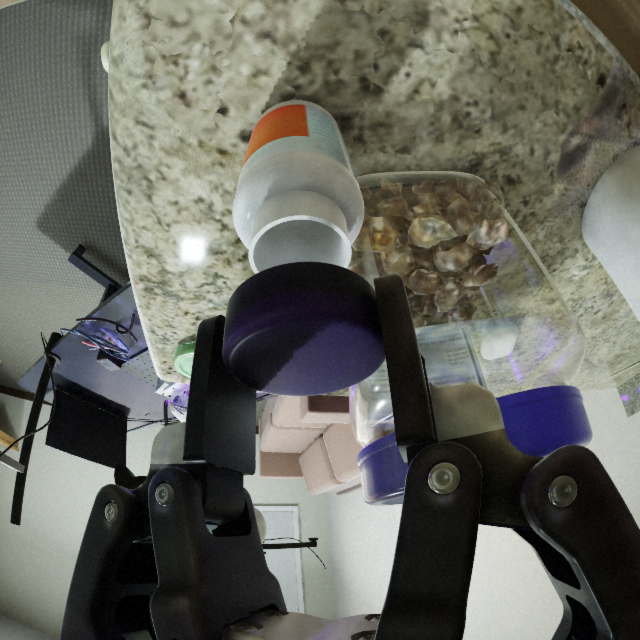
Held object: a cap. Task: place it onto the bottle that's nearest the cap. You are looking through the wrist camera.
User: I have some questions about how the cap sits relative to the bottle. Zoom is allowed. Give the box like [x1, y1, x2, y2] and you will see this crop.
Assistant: [150, 80, 450, 380]
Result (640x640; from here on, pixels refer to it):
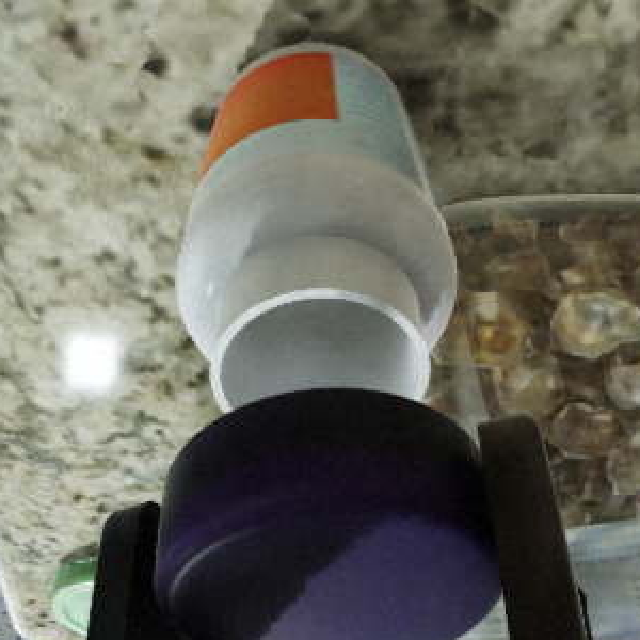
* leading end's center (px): [326, 503]
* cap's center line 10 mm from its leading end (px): [332, 572]
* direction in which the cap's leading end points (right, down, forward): [-0.09, -0.81, 0.59]
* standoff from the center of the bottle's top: 28 mm
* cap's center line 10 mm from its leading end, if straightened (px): [329, 572]
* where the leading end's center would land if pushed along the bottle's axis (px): [320, 354]

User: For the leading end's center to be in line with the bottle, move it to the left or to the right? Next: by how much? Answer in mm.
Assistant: 0 mm

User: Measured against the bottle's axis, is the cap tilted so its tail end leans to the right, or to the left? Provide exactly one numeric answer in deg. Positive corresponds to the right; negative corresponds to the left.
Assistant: 1.5

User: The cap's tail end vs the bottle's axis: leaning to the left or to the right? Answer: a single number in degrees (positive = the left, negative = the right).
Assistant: -1.5

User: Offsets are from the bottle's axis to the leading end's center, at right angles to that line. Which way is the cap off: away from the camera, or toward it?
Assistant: toward

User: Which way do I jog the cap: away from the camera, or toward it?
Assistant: away
